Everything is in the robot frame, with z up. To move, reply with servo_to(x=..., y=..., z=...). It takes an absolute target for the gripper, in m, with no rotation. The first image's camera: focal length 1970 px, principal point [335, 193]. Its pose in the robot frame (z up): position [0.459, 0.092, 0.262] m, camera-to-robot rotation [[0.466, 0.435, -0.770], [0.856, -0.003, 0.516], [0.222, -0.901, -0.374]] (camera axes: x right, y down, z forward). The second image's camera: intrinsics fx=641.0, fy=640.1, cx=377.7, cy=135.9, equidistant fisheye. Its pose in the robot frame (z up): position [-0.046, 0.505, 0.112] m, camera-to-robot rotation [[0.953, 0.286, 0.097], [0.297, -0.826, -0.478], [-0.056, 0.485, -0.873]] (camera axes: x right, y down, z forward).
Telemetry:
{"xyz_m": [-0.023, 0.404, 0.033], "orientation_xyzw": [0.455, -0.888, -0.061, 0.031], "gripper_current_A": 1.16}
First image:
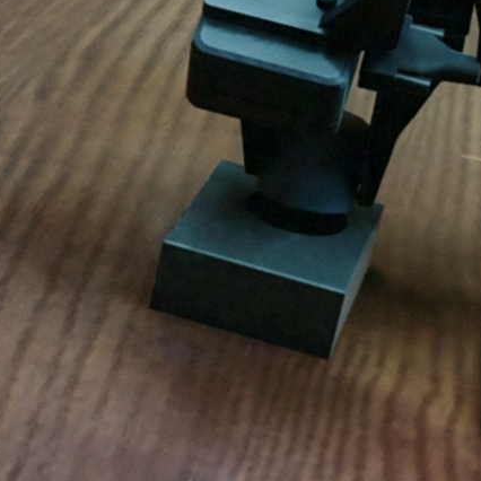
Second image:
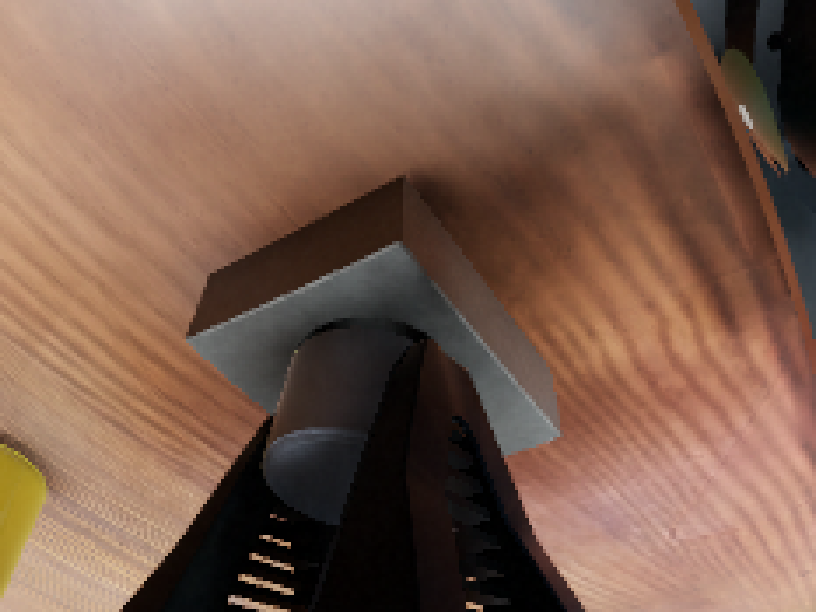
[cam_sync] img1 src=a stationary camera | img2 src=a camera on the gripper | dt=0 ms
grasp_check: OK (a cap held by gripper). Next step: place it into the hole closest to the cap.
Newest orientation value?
[0.455, -0.888, -0.061, 0.031]

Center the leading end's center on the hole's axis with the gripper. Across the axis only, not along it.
servo_to(x=-0.022, y=0.402, z=0.033)
